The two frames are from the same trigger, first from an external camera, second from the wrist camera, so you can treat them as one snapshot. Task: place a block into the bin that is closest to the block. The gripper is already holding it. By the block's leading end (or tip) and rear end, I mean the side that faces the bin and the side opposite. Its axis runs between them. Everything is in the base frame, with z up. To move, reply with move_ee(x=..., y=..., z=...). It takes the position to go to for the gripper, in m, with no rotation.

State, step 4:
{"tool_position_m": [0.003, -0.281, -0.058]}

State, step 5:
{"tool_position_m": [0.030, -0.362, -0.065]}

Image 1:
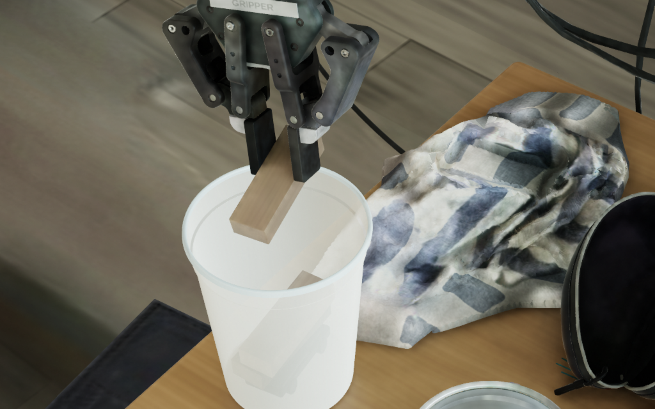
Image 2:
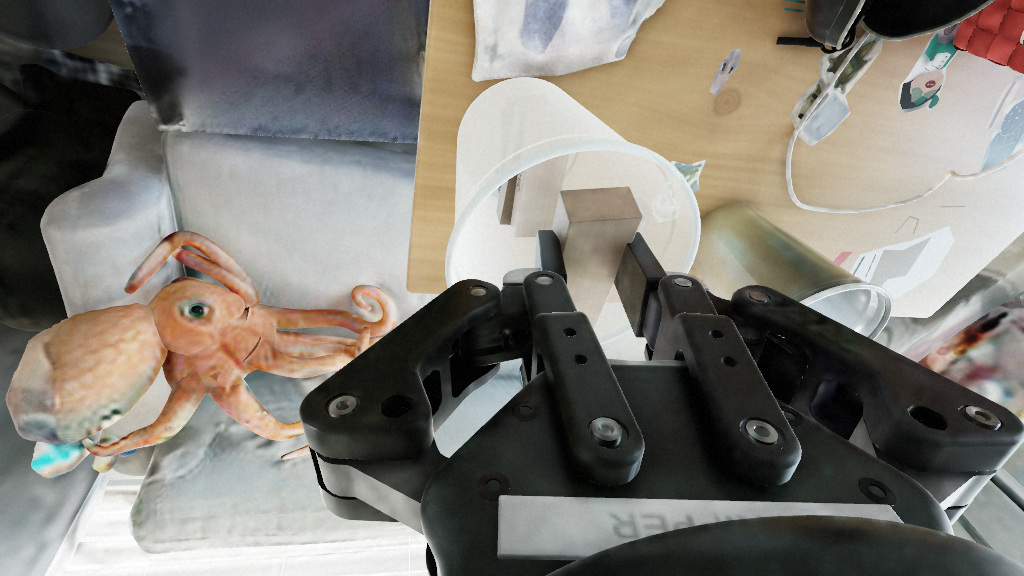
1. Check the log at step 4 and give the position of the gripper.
[0.003, -0.281, -0.058]
